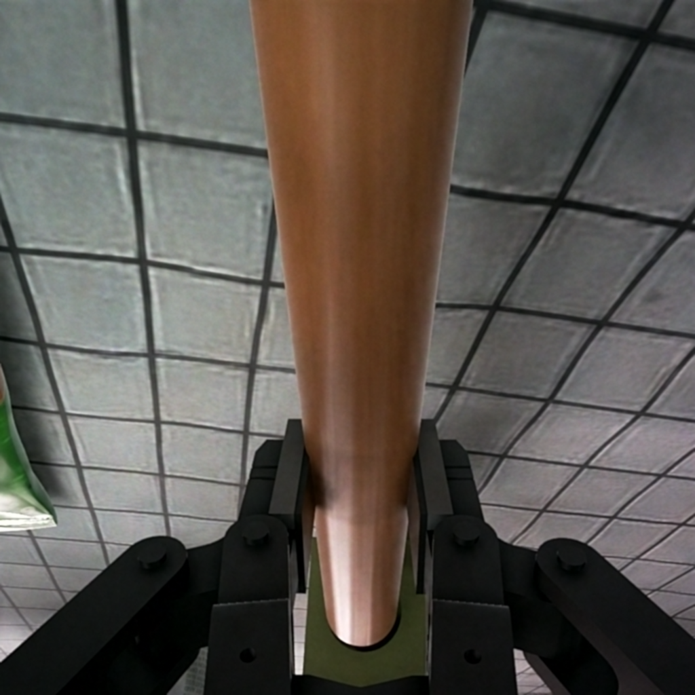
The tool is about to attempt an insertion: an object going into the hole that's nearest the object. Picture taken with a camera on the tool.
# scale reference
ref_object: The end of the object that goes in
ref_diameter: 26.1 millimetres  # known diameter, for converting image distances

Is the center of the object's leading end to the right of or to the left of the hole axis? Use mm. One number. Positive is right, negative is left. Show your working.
Leading end at (361, 609), hole at (363, 610)
Gap along the axis ≈ 17.5 mm
Pushed straight in, it lands at (366, 613)
Its miss has a component of 3.2 px right
Scale that way ≈ 2.53 px/mm
Offset = 3.2 / 2.53 = 1.3 mm
So: 1.3

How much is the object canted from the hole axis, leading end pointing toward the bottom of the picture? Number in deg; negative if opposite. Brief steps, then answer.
Leading end at (361, 609)
50 mm back along its center line: (361, 557)
If it were straight, that would be at (340, 596)
The difference has a component of 39.1 px toward the top of the picture
At about 3.41 px/mm, that's 39.1 / 3.41 = 11.5 mm
Its tail end leans asin(11.5 / 50) = 13° that way, so its leading end points toward the bottom of the picture
So: 13

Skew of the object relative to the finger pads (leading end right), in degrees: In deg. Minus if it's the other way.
0

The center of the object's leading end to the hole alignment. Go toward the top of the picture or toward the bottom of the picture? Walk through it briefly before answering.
Leading end at (361, 609), hole at (363, 610)
Gap along the axis ≈ 17.5 mm
Pushed straight in, it lands at (366, 613)
Its miss has a component of 2.8 px toward the bottom of the picture
Scale that way ≈ 2.73 px/mm
Offset = 2.8 / 2.73 = 1.0 mm
So: Up

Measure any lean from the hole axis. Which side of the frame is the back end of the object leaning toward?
Right

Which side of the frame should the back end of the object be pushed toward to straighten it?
Left
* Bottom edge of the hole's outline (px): (364, 652)
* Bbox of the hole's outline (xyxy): [326, 571, 401, 651]
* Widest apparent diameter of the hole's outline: 81 px
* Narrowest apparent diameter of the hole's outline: 75 px
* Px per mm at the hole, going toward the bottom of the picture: 2.7
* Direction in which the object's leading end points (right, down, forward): [0.01, 0.63, 0.78]
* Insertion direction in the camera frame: [0.14, 0.43, 0.89]
